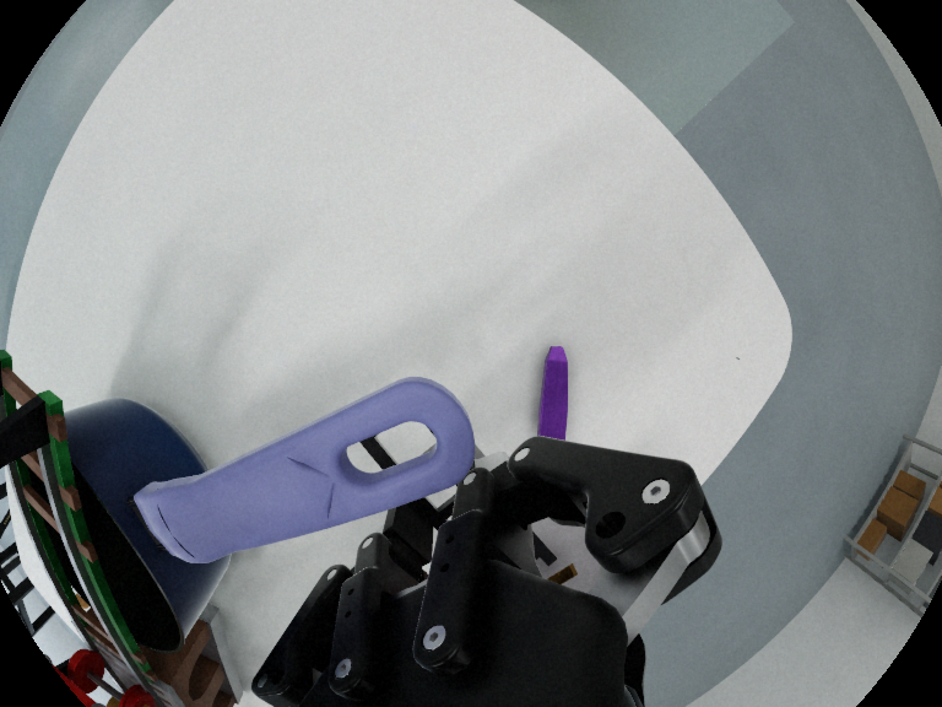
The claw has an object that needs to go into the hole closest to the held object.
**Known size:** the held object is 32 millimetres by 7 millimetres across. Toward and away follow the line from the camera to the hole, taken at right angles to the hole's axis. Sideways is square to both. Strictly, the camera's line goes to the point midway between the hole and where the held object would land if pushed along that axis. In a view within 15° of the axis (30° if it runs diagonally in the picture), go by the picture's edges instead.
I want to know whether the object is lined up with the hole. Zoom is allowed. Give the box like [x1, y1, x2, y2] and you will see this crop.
[390, 350, 650, 610]
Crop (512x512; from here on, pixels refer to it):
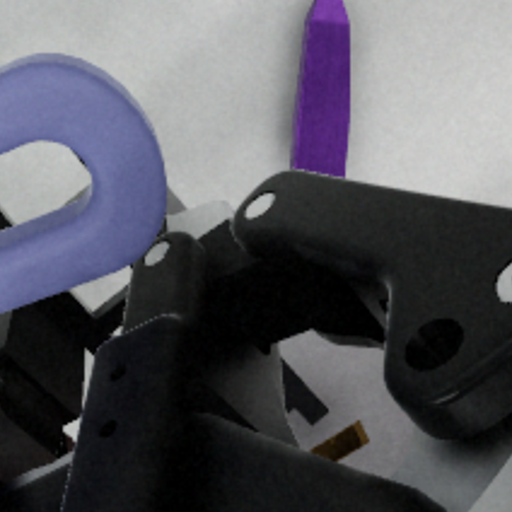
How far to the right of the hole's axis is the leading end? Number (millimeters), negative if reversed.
-0.2
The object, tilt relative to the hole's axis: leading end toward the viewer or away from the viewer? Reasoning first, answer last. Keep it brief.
If it were straight, the object would be seen about 47° from end-on
It's seen about 52° from end-on
Its rear end leans 52 - 47 = 5° away from the viewer, so its leading end points toward the viewer
=> toward
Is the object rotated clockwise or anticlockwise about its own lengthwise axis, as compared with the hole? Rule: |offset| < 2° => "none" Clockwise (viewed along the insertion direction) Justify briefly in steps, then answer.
Across its leading end, its midline runs from (228, 484) to (324, 405)
Matched to the hole, that would run from (225, 474) to (330, 414)
So it's rolled about 15° anticlockwise
=> anticlockwise
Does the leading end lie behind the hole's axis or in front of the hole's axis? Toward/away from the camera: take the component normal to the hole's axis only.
behind
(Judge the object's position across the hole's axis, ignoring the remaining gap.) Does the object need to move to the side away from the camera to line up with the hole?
No
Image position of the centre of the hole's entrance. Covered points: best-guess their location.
(302, 467)
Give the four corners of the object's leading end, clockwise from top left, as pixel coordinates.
(224, 477), (319, 400), (330, 411), (232, 491)
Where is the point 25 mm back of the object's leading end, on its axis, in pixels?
(221, 389)
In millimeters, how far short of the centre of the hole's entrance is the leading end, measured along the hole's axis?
5.8 mm
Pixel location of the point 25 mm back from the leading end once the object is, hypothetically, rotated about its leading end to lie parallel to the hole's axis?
(222, 395)
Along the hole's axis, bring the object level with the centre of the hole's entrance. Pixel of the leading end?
(288, 456)
